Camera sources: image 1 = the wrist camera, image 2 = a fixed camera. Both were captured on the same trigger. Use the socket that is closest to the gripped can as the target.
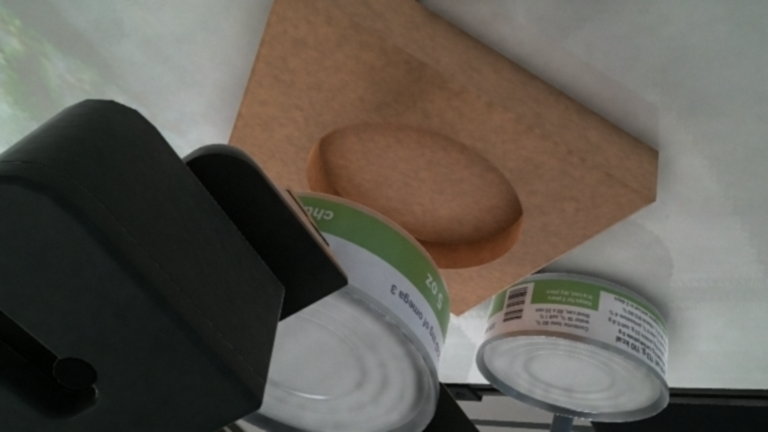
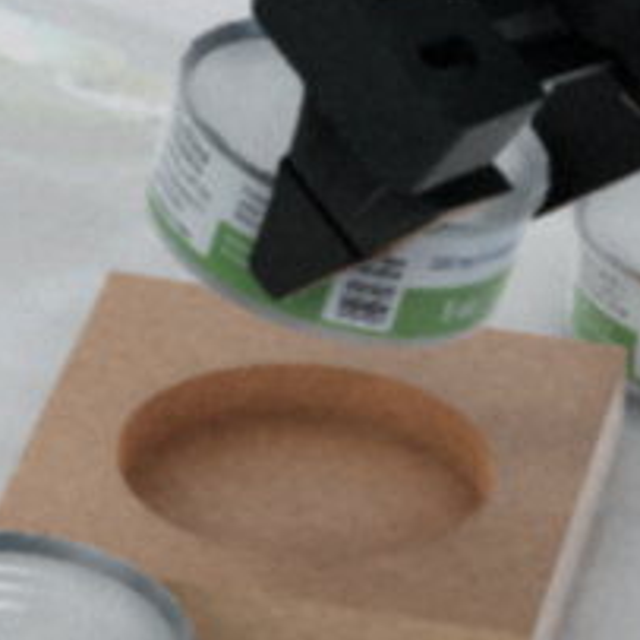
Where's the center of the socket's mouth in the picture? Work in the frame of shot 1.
x=410, y=204

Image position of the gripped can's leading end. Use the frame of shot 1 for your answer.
x=329, y=284

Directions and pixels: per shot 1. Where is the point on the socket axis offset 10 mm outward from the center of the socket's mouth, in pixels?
x=402, y=225

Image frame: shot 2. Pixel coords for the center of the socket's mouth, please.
x=305, y=459

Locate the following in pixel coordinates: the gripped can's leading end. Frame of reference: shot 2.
x=319, y=252

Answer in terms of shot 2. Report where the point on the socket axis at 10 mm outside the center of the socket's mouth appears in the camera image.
x=307, y=420

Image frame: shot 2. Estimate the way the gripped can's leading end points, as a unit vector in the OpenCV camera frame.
[-0.30, 0.81, 0.50]

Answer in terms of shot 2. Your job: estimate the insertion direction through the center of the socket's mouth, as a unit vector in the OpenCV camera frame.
[-0.06, 0.85, 0.52]

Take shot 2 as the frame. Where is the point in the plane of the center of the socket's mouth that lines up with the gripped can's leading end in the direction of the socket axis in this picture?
x=308, y=422

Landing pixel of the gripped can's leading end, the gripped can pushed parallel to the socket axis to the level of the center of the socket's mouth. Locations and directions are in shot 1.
x=371, y=188

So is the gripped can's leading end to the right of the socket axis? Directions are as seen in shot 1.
No

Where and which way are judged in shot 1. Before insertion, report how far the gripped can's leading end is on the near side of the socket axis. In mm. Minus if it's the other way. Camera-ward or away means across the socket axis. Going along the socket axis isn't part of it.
0.6

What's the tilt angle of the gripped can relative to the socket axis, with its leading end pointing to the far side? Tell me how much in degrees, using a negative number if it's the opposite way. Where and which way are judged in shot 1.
14

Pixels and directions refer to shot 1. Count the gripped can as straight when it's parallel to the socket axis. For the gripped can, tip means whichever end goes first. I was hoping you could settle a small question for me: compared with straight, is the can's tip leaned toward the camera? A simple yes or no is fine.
No
